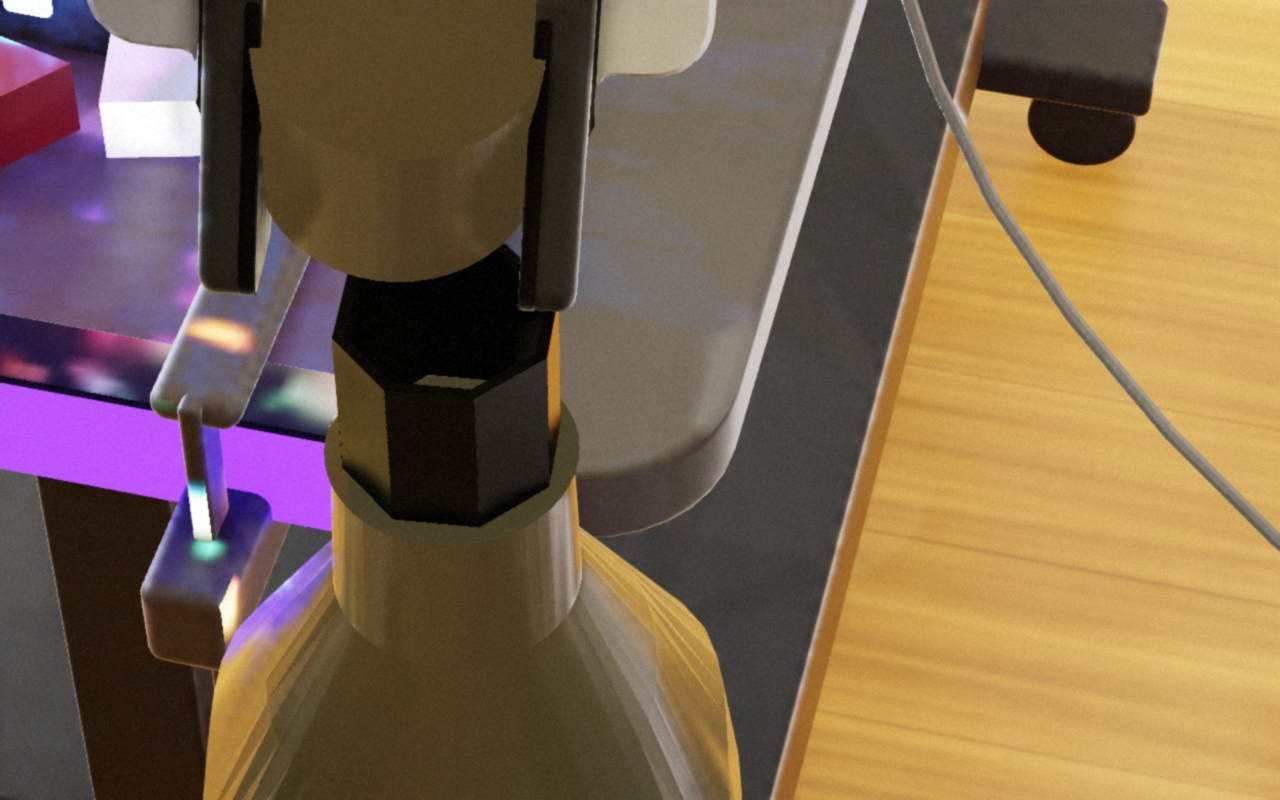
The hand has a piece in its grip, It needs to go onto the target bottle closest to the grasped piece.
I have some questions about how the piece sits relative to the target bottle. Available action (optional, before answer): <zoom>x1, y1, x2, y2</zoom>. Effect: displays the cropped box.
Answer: <zoom>120, 0, 740, 620</zoom>
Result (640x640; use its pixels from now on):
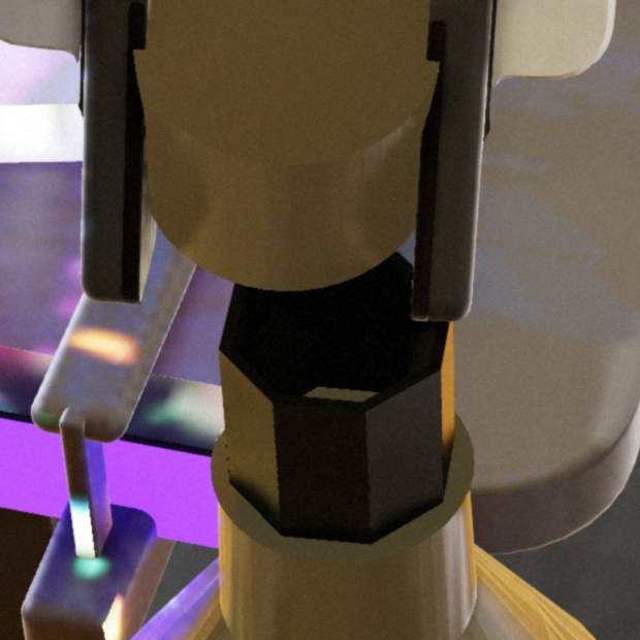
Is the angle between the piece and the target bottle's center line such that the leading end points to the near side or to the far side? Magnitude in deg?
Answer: 14° to the far side
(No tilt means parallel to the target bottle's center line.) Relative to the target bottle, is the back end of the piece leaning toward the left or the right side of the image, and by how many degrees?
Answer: Toward the right side, 2 degrees
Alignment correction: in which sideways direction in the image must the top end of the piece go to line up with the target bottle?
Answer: Left
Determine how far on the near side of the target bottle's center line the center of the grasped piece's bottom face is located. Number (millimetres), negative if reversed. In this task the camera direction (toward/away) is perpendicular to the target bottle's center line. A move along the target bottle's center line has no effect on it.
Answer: -9
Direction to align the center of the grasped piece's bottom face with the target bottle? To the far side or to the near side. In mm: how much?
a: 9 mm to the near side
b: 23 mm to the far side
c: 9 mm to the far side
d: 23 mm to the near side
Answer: a
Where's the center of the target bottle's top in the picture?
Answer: [337, 326]
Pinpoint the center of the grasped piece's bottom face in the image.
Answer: [287, 167]
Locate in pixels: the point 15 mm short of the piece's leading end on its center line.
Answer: [287, 91]
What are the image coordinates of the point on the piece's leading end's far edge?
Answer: [282, 46]
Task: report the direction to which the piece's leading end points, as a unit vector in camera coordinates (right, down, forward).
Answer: [-0.06, 0.48, 0.87]
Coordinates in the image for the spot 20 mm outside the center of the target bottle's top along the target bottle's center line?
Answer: [331, 196]
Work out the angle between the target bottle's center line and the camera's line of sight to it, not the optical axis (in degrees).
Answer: 44
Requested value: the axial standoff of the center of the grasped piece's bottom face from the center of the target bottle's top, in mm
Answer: 16
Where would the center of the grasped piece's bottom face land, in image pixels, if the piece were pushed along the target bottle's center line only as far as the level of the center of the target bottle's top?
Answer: [293, 268]
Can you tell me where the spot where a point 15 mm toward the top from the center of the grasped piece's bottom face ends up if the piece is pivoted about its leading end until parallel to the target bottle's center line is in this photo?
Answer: [281, 65]
